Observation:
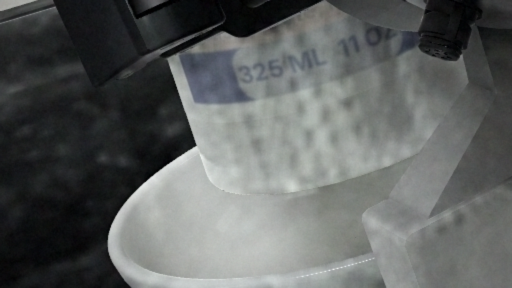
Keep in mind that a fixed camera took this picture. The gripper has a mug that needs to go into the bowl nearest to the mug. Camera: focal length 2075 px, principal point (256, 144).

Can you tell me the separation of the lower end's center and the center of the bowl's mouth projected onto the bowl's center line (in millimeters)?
3.9
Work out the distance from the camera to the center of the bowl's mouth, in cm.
57.4 cm
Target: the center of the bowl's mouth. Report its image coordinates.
(349, 161)
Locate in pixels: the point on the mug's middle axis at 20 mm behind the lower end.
(326, 69)
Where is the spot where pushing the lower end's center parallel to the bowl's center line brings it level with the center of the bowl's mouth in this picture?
(351, 148)
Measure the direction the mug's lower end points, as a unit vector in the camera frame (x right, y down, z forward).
[0.30, 0.91, 0.28]
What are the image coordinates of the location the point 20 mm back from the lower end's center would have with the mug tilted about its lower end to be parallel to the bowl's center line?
(327, 70)
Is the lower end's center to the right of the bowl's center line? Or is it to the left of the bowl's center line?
right
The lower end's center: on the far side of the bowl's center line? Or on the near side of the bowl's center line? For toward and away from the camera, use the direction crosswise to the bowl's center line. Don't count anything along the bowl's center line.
far side
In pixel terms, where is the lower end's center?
(347, 135)
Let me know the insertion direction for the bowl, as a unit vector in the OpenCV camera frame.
[0.30, 0.90, 0.32]
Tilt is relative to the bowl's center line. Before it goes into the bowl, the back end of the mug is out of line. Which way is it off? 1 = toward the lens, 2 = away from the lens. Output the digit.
2
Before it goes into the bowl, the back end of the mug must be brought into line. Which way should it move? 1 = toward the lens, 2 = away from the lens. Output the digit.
1
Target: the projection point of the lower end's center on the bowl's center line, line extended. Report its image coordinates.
(345, 149)
